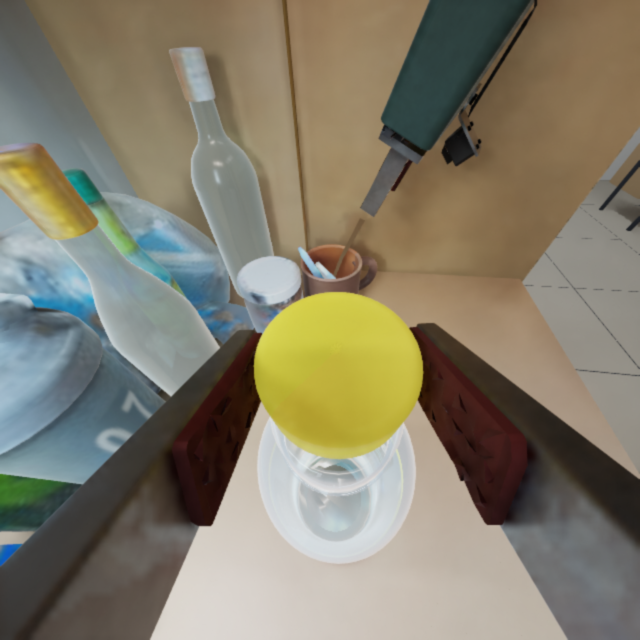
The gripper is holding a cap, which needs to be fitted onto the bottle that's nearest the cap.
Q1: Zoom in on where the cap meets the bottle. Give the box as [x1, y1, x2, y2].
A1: [180, 270, 480, 570]
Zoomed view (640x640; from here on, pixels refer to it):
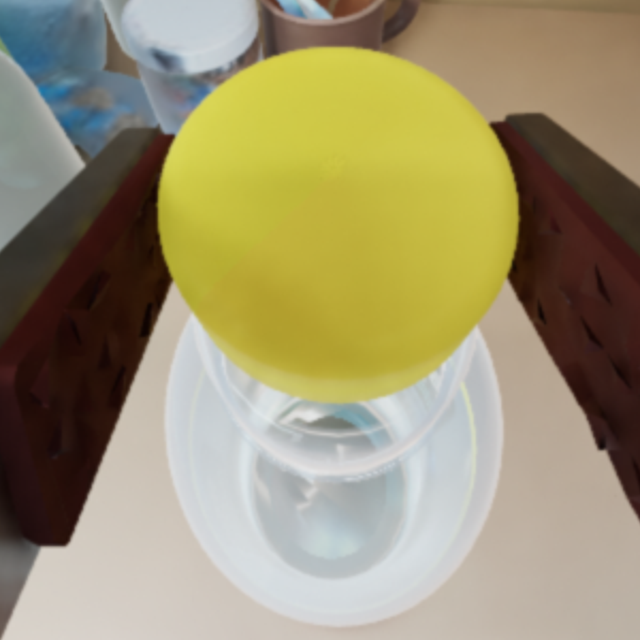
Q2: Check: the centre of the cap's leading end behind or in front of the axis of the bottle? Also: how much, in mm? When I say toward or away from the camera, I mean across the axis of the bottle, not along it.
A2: Behind, 6 mm
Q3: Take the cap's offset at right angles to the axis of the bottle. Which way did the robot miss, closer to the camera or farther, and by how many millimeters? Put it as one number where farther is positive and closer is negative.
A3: +6 mm
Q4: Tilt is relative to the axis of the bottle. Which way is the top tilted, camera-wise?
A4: Toward the camera.
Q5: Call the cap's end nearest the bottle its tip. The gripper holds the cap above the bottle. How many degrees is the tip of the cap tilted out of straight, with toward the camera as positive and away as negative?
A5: -5.3°
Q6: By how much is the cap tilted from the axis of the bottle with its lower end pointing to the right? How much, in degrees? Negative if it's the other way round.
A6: -0.1
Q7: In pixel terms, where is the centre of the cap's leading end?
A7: (333,233)
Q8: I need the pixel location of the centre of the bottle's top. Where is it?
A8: (333,287)
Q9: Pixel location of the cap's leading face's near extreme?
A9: (329,404)
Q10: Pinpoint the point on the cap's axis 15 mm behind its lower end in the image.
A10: (334,180)
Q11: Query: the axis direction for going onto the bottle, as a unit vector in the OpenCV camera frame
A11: [0.04, 0.66, 0.75]
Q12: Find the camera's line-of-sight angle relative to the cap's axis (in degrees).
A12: 22.2°
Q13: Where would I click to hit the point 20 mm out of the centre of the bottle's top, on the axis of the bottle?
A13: (334,210)
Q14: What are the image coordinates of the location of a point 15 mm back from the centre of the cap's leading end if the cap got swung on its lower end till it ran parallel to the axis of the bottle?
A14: (334,170)
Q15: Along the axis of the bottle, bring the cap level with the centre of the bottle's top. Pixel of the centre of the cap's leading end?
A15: (332,243)
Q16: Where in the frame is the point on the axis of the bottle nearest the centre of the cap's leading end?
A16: (333,278)
